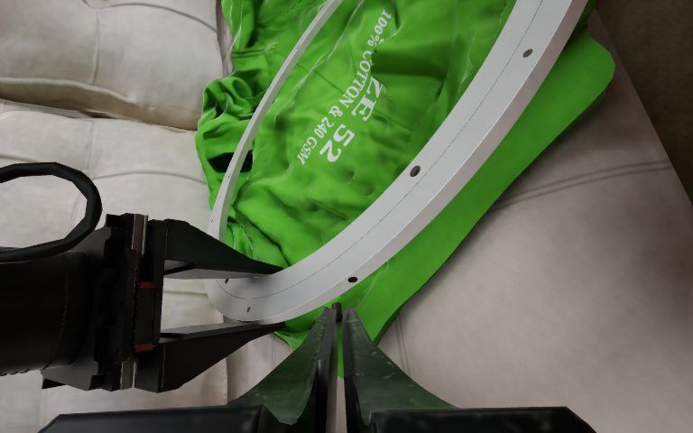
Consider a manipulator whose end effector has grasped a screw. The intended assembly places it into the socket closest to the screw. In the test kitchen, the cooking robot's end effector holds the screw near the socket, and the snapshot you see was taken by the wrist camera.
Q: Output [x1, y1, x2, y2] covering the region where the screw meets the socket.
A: [270, 250, 370, 350]
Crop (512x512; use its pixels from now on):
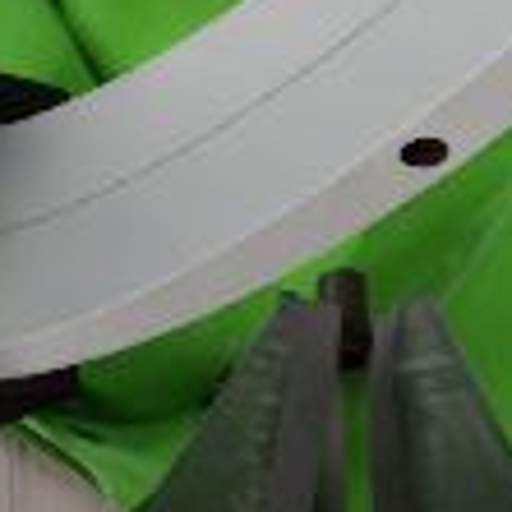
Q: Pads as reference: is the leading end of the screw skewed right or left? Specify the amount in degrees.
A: Left, 3 degrees
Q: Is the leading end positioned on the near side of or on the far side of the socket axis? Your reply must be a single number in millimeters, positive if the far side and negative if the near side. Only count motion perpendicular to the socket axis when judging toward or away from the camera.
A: -2.5
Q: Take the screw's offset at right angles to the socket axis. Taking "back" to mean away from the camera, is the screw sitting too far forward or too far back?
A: too far forward
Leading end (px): [341, 282]
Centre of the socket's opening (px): [424, 152]
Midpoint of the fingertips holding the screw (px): [348, 287]
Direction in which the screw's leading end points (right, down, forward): [-0.07, -0.70, 0.71]
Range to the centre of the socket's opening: 16.7 cm
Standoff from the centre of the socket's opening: 13.8 mm
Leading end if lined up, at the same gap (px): [439, 291]
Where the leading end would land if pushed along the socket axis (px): [332, 143]
